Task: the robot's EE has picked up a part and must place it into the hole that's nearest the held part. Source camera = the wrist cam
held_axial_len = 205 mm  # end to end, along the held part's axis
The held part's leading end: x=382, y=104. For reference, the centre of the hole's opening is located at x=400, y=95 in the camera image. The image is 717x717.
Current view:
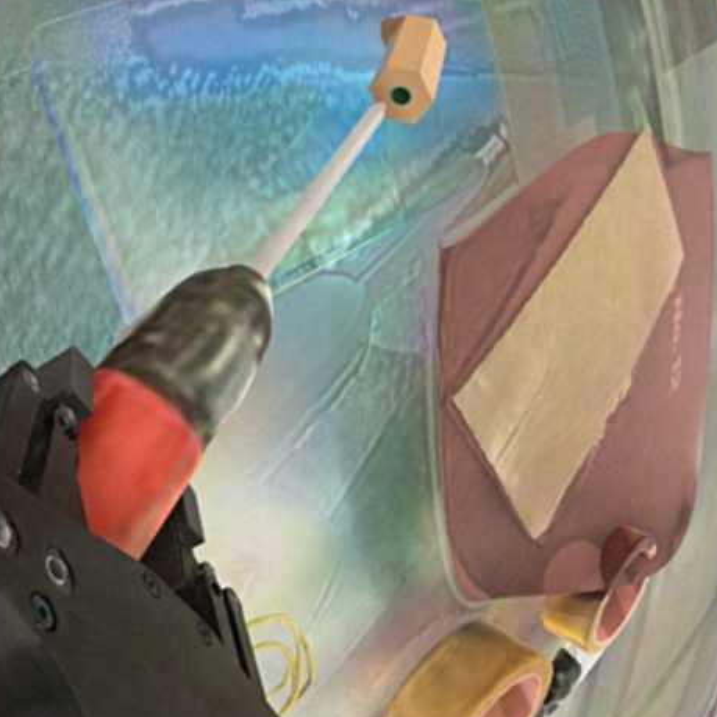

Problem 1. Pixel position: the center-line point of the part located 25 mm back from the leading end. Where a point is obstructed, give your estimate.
x=355, y=142
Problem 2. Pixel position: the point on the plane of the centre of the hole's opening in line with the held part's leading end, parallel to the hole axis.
x=384, y=101
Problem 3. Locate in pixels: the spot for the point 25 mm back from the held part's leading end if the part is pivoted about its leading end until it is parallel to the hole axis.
x=369, y=139
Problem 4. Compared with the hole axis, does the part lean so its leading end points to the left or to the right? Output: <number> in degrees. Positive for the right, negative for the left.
9
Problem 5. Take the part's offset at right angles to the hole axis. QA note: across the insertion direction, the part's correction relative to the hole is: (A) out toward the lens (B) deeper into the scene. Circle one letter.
A
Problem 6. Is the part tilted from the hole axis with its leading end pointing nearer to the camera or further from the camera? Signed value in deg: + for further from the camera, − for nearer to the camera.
-7
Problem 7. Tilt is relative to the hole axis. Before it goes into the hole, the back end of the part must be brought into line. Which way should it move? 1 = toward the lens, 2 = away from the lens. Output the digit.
1
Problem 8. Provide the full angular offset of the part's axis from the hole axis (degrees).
11
